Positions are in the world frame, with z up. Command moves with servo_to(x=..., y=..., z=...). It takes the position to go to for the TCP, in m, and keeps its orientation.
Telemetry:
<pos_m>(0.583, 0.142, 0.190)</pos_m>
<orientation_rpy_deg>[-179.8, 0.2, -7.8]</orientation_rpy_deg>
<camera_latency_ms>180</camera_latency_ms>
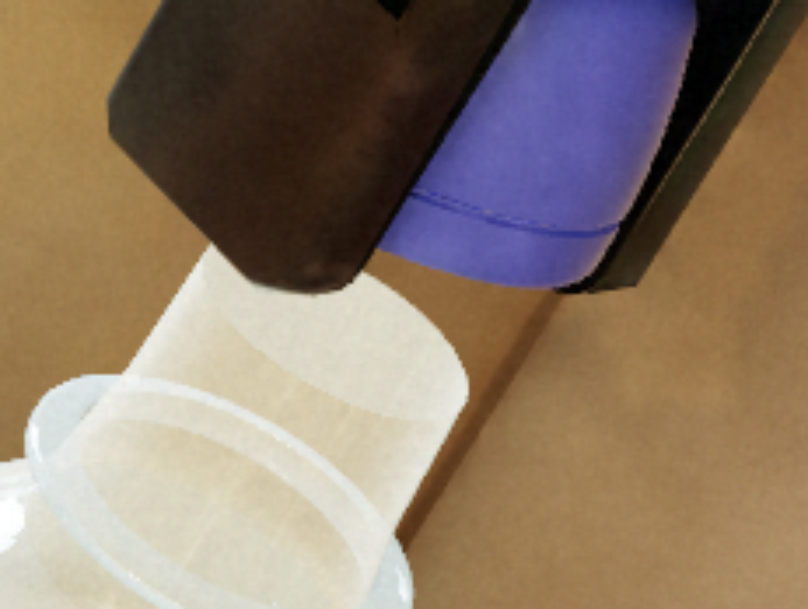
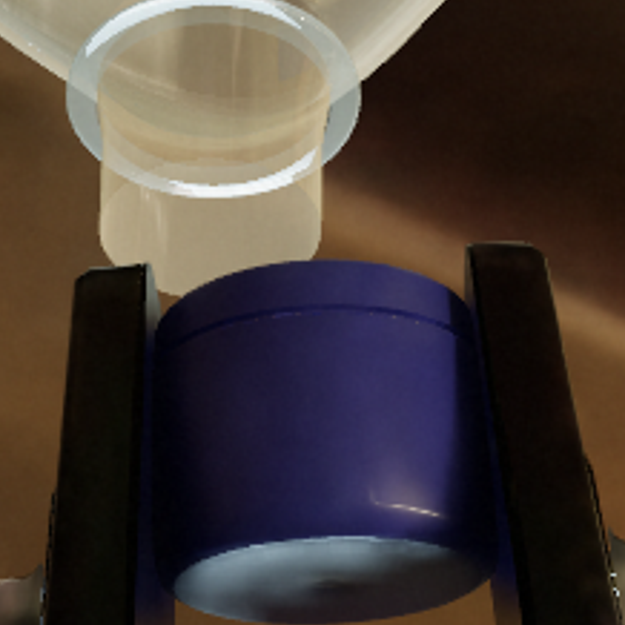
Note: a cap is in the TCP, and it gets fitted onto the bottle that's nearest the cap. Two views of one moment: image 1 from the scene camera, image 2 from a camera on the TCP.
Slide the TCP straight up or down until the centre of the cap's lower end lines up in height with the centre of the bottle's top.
servo_to(x=0.583, y=0.142, z=0.173)
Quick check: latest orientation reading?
[-179.8, 0.2, -7.8]
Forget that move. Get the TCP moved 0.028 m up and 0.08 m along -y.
servo_to(x=0.583, y=0.062, z=0.218)
